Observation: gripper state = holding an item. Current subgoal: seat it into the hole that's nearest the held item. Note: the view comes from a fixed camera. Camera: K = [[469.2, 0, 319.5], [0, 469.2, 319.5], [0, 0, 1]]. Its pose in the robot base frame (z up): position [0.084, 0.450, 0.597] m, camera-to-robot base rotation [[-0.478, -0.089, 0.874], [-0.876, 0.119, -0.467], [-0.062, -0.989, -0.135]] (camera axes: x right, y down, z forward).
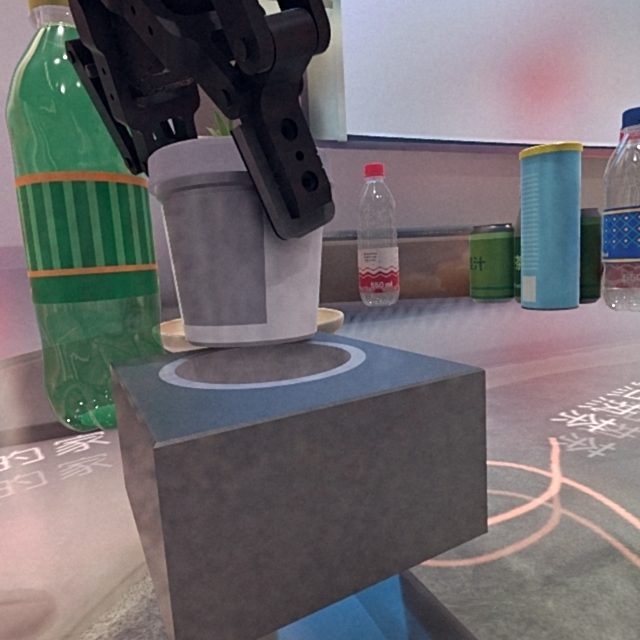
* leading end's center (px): [252, 338]
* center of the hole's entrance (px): [264, 360]
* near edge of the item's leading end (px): [252, 346]
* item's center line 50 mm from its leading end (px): [244, 211]
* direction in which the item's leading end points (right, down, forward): [0.05, 1.00, 0.08]
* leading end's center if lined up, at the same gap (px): [263, 350]
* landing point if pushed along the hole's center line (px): [253, 347]
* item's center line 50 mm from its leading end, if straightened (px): [242, 210]

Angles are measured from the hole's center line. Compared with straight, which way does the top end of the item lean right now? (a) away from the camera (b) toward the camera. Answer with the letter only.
a

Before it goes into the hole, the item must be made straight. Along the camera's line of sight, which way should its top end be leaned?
Toward the camera

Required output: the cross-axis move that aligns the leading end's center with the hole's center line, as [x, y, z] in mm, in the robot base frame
[-26.7, 5.9, 0.0]

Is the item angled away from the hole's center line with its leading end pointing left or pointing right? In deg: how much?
left, 1°

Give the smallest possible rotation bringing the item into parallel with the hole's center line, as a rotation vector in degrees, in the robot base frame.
[-2, -2, 0]

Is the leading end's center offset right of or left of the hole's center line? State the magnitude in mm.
left, 3.7 mm

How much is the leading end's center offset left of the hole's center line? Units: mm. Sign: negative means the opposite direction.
+3.7

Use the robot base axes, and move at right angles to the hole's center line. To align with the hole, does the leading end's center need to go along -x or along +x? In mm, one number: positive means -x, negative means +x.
+26.7

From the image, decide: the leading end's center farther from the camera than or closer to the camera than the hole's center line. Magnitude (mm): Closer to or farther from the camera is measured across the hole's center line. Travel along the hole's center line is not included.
farther, 27.1 mm

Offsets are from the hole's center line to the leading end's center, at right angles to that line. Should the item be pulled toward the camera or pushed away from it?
pulled
